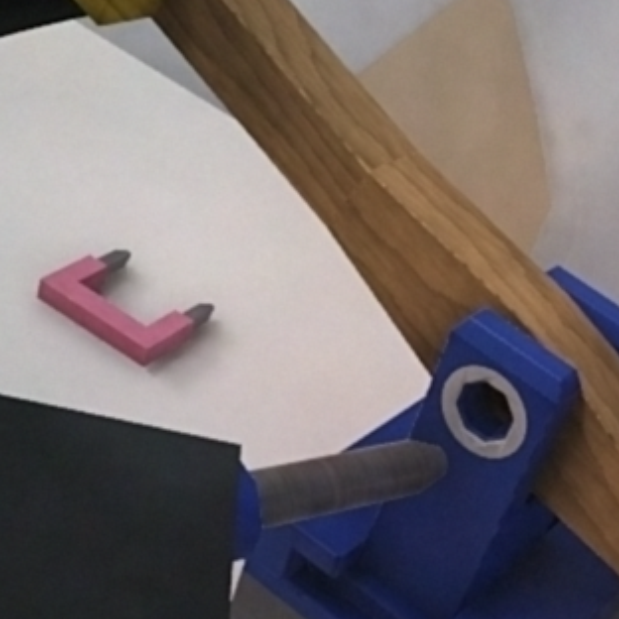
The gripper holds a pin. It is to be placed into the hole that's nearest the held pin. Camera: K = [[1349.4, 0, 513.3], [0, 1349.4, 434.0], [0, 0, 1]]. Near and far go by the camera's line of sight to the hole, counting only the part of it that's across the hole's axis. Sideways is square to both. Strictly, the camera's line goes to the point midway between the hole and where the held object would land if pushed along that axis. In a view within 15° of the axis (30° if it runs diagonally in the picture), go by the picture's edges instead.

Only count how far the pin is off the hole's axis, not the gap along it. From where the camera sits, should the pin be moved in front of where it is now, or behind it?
in front
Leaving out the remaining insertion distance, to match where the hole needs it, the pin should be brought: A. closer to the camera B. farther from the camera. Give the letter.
A
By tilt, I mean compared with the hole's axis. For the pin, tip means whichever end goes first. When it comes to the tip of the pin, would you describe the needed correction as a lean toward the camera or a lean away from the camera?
Away
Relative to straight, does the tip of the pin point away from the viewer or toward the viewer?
toward
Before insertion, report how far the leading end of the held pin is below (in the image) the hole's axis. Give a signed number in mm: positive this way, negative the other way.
2.0
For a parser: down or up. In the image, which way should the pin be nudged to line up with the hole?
up
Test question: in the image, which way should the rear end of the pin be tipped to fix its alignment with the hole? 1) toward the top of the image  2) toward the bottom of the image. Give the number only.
2
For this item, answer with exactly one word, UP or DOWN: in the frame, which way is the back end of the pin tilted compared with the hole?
UP
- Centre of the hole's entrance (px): (483, 412)
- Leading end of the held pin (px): (439, 461)
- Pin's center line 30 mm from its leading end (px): (262, 498)
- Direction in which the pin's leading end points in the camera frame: [0.75, -0.15, 0.64]
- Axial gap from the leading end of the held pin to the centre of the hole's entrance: 9.9 mm
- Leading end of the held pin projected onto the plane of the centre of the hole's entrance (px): (475, 434)
